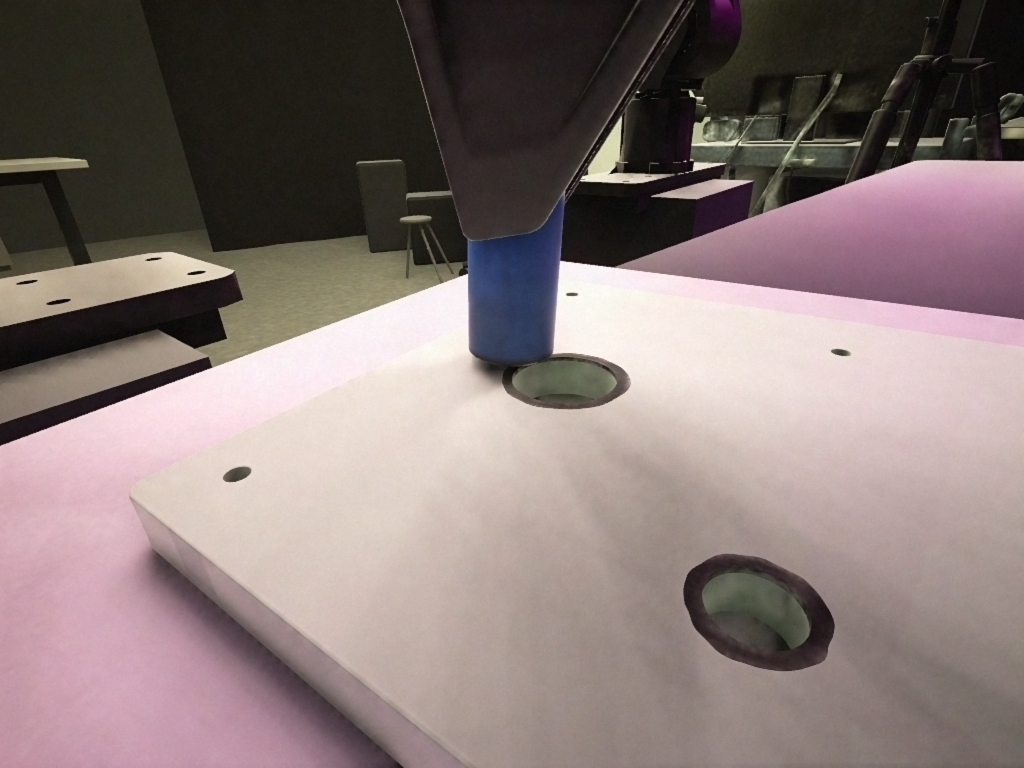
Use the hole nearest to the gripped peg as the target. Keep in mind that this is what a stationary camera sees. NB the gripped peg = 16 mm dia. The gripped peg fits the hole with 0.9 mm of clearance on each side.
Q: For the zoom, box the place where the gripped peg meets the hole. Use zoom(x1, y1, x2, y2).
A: zoom(380, 170, 690, 480)
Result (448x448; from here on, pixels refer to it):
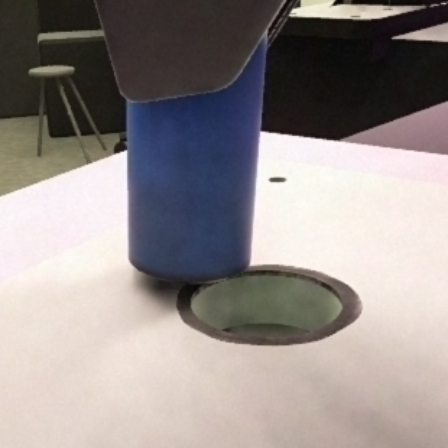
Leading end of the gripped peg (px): [189, 260]
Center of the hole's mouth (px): [265, 300]
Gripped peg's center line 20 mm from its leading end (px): [194, 103]
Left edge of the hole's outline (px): [190, 301]
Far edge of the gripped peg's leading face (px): [191, 237]
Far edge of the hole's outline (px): [262, 270]
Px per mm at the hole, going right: 8.3
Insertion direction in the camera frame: [0.03, 0.89, 0.45]
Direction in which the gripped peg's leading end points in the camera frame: [-0.03, 0.89, 0.45]
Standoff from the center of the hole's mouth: 2 mm
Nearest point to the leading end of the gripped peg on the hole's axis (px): [266, 287]
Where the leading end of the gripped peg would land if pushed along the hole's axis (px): [189, 272]
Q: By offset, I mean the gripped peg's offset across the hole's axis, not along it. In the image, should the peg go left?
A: No
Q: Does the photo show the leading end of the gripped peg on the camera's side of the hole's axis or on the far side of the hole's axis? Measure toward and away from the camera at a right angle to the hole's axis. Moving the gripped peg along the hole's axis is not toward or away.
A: Far side
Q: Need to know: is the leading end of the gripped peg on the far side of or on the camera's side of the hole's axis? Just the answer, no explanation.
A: Far side
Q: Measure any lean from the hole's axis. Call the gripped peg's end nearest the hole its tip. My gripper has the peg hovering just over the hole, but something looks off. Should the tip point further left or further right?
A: Further right.
